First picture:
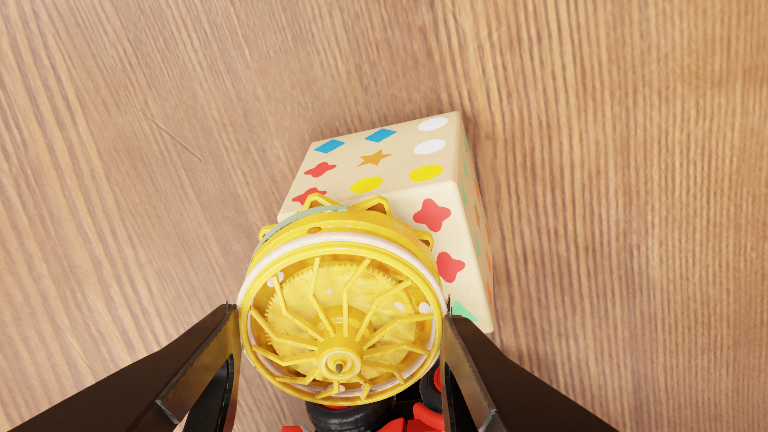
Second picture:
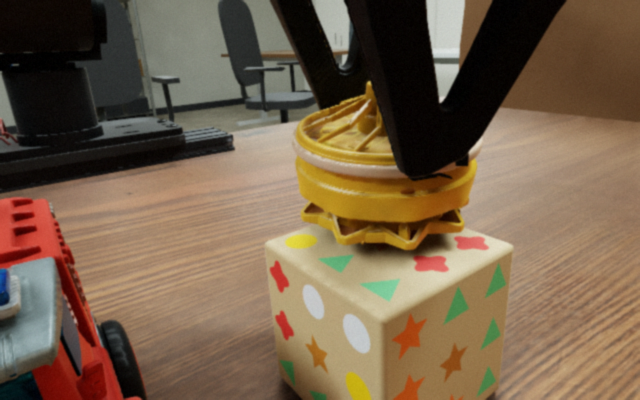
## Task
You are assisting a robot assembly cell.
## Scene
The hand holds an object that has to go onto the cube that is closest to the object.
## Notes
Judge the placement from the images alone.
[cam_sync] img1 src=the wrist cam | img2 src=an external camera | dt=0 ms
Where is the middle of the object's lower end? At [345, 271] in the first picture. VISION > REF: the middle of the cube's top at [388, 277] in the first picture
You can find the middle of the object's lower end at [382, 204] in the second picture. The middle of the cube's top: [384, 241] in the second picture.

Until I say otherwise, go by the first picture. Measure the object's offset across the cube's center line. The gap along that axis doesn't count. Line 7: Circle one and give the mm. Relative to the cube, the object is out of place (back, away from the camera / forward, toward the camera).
Forward, toward the camera, 3.2 mm

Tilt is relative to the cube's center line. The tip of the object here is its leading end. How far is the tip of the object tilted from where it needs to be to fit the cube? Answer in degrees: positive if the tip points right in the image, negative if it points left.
-6°

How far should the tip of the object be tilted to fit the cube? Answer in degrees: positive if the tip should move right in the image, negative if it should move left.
+6°

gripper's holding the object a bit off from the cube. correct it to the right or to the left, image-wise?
to the right

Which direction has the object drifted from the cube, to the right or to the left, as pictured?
It has drifted to the left.
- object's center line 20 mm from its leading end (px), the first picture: [342, 319]
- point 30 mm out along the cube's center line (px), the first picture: [376, 347]
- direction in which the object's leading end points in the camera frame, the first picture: [-0.01, -0.51, 0.86]
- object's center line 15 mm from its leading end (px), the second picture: [384, 158]
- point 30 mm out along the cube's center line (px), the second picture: [384, 134]
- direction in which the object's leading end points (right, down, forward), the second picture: [0.03, 0.89, 0.45]
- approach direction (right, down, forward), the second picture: [0.05, 0.93, 0.35]
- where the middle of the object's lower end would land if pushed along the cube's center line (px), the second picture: [382, 223]
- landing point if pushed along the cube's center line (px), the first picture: [349, 259]

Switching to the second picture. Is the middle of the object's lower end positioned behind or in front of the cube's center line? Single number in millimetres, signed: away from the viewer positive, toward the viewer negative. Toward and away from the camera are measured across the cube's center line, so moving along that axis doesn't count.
12.0
